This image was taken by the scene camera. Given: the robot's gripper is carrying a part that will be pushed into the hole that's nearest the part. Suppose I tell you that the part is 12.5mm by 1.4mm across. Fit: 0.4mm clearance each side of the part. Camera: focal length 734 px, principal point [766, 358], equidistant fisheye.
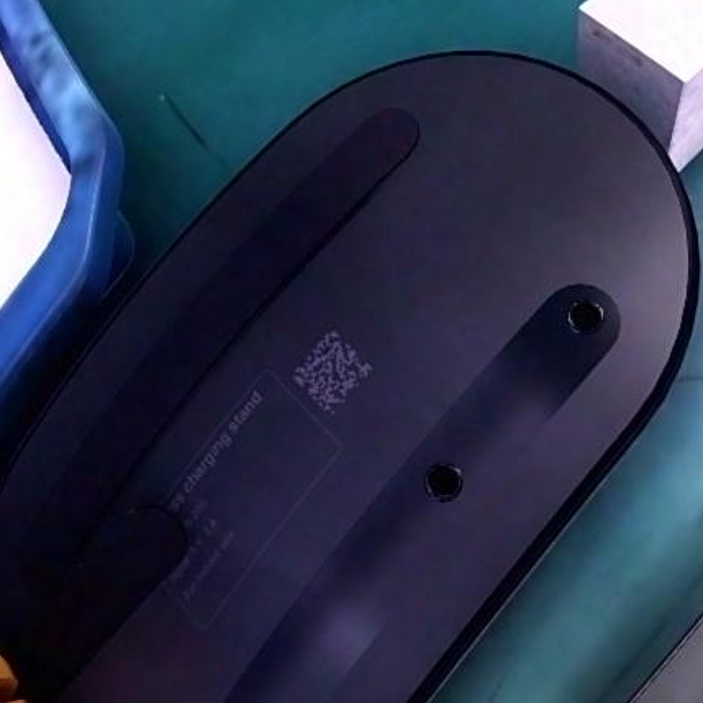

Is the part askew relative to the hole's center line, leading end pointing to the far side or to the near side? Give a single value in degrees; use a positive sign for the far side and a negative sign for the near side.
-4
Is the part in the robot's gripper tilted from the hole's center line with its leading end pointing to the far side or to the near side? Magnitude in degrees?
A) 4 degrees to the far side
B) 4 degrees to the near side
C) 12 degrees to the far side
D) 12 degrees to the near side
B
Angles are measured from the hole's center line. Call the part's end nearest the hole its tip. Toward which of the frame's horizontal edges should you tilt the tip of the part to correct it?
Toward the top edge
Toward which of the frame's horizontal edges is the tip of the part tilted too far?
Toward the bottom edge
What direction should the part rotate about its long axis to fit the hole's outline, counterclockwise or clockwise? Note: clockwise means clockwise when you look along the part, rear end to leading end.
Counterclockwise
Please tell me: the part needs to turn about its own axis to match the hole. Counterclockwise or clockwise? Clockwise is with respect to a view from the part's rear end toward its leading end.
Counterclockwise
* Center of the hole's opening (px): [617, 47]
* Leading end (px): [176, 519]
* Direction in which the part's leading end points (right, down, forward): [0.70, -0.62, 0.36]
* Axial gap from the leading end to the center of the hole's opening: 116 mm
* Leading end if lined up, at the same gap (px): [175, 517]
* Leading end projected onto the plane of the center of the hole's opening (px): [619, 48]
